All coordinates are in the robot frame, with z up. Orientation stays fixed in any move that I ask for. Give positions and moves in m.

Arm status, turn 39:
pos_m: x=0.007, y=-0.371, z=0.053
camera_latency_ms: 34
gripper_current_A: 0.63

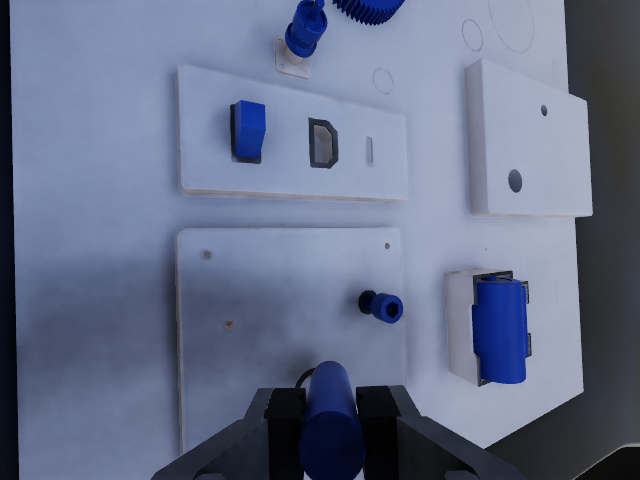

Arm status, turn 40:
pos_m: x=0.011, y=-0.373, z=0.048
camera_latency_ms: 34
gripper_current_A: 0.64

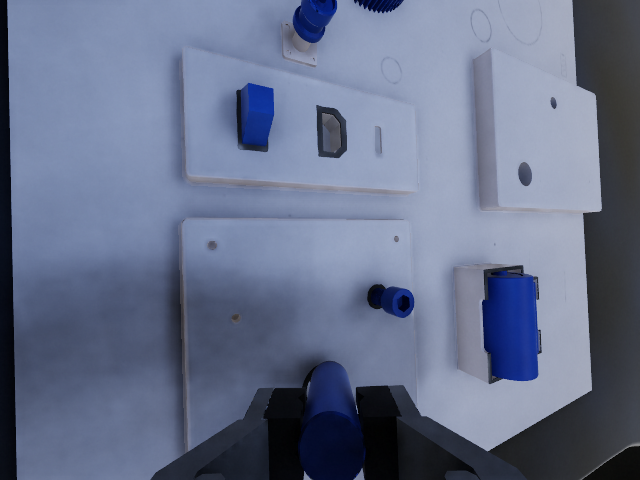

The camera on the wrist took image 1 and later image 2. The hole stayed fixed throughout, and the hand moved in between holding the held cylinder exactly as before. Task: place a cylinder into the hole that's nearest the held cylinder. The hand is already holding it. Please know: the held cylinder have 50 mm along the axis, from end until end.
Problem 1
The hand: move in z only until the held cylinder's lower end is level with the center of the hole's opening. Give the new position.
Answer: x=0.011, y=-0.373, z=0.041
